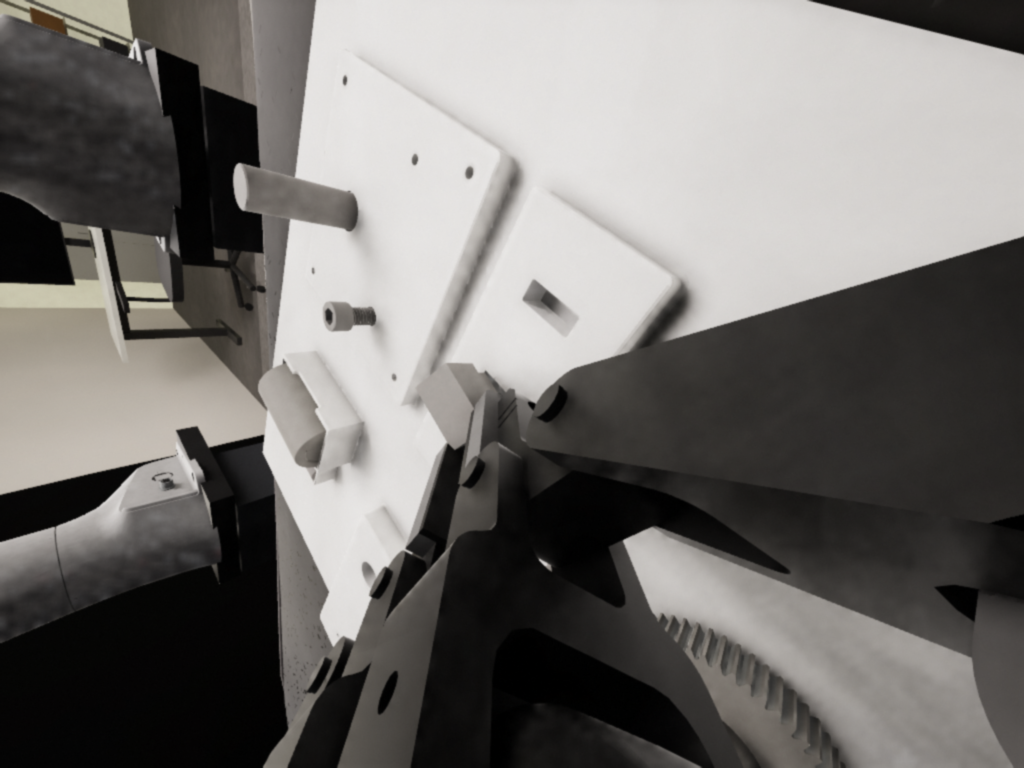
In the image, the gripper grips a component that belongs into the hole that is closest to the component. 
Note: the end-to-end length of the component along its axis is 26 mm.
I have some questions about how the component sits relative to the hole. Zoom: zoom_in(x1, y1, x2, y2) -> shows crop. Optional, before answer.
zoom_in(380, 310, 550, 480)
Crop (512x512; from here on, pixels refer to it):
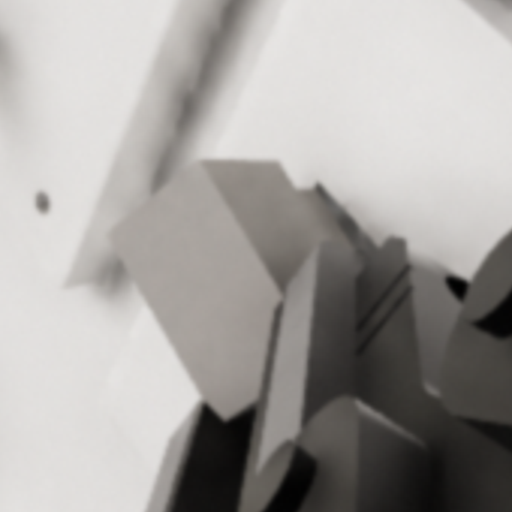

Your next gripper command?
Swing the component's back end 20° to the far side, pivoting on its leading end. Then guide it straight in.
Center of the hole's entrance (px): [347, 267]
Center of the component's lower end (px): [326, 267]
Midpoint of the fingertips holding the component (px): [338, 426]
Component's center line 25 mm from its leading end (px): [213, 291]
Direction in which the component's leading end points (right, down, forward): [0.35, -0.05, 0.94]
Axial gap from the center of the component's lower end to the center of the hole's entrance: 0.0033 m
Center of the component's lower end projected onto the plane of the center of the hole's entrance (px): [345, 262]
